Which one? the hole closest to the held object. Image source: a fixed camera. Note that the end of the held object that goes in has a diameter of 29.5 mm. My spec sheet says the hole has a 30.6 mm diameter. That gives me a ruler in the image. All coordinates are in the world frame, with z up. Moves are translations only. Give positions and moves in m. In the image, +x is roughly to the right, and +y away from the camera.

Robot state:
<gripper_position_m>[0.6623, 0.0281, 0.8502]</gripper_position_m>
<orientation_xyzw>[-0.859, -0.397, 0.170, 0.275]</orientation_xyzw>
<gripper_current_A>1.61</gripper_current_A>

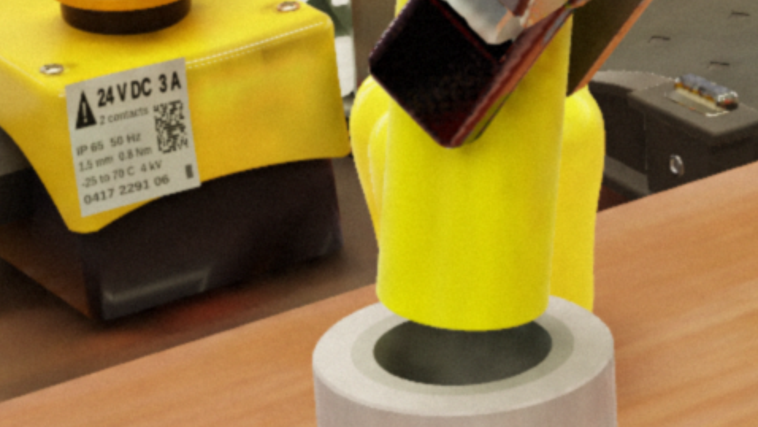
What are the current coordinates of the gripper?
[0.6623, 0.0281, 0.8502]
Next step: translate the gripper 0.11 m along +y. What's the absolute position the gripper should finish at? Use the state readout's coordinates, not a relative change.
[0.6623, 0.1381, 0.8502]
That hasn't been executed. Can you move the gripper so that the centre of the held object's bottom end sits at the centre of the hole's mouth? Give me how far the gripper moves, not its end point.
[-0.0007, -0.0032, -0.0076]
